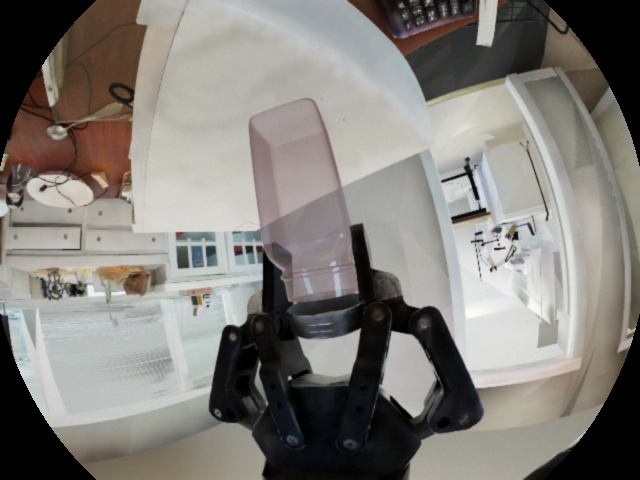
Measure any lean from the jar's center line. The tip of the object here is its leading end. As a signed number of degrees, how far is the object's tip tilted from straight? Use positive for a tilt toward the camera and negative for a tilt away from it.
+5°
